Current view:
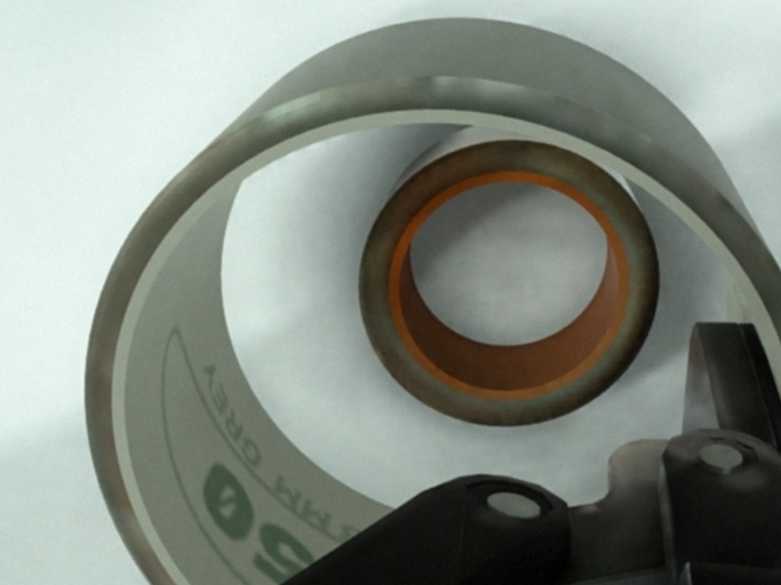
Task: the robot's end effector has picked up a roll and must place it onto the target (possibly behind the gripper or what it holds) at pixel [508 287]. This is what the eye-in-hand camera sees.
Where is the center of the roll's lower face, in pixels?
[472, 301]
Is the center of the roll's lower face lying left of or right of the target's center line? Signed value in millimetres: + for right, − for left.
-5
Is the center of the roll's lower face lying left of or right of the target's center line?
left
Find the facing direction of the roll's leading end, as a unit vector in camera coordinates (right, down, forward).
[0.05, -0.29, 0.95]
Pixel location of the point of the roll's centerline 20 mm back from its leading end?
[465, 352]
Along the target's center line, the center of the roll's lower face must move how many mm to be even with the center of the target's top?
Hard to tell when looking along the axis: roughly 4 to 26 mm. A look from the side would help.
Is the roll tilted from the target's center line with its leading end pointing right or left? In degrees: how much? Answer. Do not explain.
1° right
